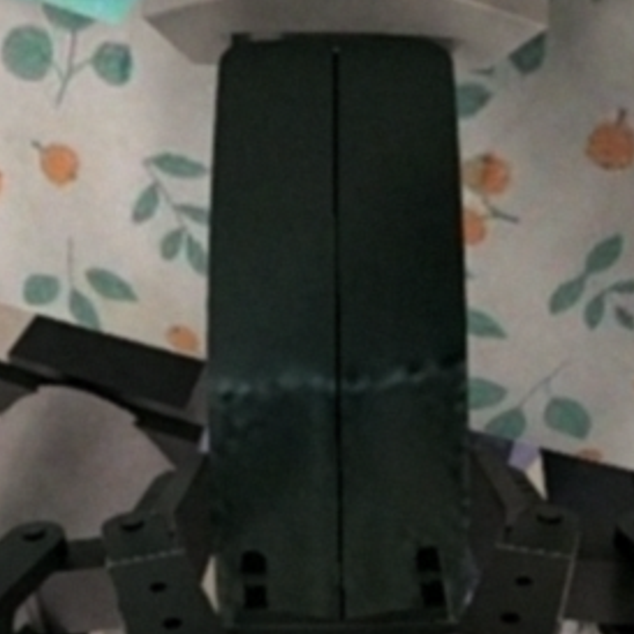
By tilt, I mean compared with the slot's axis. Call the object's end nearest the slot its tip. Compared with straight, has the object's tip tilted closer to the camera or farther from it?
Farther from the camera.

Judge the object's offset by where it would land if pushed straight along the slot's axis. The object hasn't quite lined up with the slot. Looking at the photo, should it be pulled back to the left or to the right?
It should be pulled back to the right.
